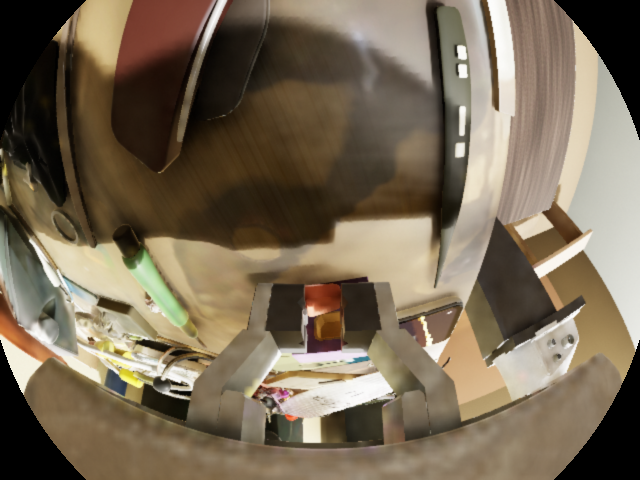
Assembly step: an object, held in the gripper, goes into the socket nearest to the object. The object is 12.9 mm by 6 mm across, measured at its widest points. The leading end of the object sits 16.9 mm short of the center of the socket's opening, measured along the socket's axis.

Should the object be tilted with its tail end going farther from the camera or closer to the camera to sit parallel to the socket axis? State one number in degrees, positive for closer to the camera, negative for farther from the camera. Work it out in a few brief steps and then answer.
If it were straight, the object would be seen about 30° from end-on
It's seen about 25° from end-on
Its tail end leans 30 - 25 = 5° closer to the camera, so its leading end points farther from the camera
Answer: -5
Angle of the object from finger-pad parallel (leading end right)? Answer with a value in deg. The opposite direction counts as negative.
+3
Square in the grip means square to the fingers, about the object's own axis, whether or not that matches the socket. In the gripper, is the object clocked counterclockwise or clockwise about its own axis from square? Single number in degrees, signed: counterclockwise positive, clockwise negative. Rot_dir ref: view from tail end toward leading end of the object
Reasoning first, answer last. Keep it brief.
Across its leading end, its midline runs from [306, 312] to [340, 302]
Square in the fingers, that would run from [306, 307] to [341, 306]
So it's rolled about 16° counterclockwise
Answer: +16
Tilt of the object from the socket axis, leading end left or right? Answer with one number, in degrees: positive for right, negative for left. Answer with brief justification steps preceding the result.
Leading end at [323, 307]
10 mm back along its center line: [320, 294]
If it were straight, that would be at [317, 292]
The difference has a component of 2.7 px right
At about 3.15 px/mm, that's 2.7 / 3.15 = 0.9 mm
Its tail end leans asin(0.9 / 10) = 5° that way, so its leading end points left
Answer: -5
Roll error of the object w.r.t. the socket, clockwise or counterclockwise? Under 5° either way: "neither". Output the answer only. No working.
counterclockwise
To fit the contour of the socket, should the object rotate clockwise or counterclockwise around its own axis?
clockwise
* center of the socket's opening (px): [338, 324]
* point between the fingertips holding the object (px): [323, 290]
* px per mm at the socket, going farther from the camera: 2.2
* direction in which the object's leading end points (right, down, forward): [0.09, 0.66, 0.74]
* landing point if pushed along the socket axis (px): [331, 325]
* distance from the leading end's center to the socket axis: 3.0 mm
